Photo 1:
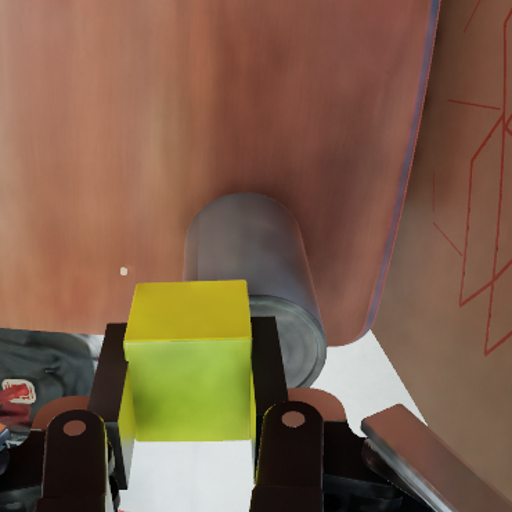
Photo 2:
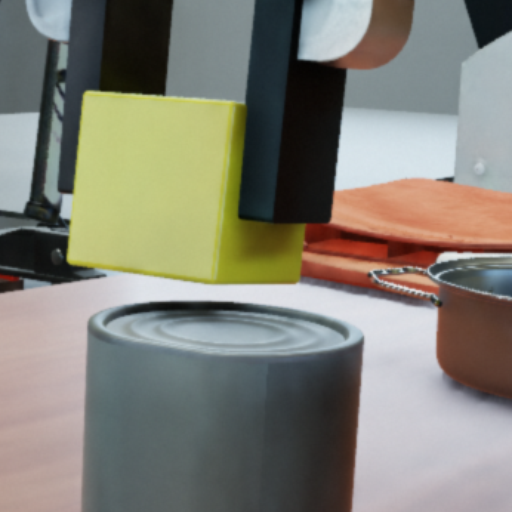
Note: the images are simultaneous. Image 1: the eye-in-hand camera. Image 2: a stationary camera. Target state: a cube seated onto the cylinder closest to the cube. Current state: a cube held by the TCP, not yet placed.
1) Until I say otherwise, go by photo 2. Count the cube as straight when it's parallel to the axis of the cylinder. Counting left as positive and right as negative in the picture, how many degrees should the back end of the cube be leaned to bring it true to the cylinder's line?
3°
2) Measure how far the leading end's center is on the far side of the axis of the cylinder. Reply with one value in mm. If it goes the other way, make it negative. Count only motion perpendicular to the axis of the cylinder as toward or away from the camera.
20.5
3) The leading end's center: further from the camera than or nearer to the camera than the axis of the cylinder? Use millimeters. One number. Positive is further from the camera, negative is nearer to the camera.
20.5
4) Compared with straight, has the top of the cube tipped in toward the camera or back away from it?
It has tipped 6 degrees back away from the camera.
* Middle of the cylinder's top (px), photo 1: (253, 355)
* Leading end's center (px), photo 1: (193, 330)
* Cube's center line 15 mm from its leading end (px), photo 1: (192, 361)
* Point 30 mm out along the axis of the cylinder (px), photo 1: (258, 432)
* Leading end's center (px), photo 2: (184, 274)
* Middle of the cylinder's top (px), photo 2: (225, 330)
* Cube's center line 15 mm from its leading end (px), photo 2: (194, 186)
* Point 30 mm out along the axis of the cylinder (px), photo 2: (235, 138)
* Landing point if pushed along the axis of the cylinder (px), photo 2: (183, 304)
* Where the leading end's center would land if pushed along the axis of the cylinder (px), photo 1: (194, 318)
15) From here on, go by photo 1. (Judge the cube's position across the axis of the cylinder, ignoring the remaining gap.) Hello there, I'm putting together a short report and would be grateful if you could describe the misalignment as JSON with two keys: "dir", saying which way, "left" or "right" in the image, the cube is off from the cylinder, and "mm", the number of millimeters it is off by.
{"dir": "left", "mm": 16.3}
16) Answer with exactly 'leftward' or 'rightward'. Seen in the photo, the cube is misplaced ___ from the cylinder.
leftward
